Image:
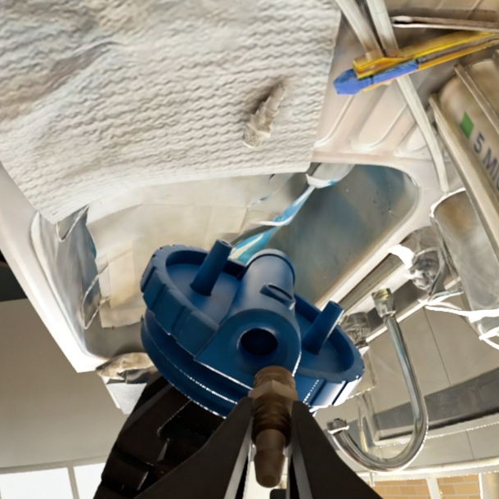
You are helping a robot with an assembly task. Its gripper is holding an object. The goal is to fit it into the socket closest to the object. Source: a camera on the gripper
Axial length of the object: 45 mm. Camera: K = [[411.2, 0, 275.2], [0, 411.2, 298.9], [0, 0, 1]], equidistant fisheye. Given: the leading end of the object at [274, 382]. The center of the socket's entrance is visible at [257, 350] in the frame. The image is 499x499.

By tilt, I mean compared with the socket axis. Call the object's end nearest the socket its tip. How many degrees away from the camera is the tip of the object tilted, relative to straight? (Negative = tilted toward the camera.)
-3.8°
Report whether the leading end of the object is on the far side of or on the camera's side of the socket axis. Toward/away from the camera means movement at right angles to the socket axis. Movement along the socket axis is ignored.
Far side
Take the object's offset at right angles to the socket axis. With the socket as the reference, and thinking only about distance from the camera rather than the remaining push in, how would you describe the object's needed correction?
Closer to the camera
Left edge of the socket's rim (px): [231, 347]
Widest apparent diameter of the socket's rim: 53 px
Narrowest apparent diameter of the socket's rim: 48 px
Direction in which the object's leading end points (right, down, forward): [0.03, -0.35, 0.93]
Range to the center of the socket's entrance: 13.4 cm
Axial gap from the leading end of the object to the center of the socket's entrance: 3.6 mm
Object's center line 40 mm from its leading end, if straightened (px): [270, 460]
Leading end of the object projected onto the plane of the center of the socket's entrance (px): [274, 377]
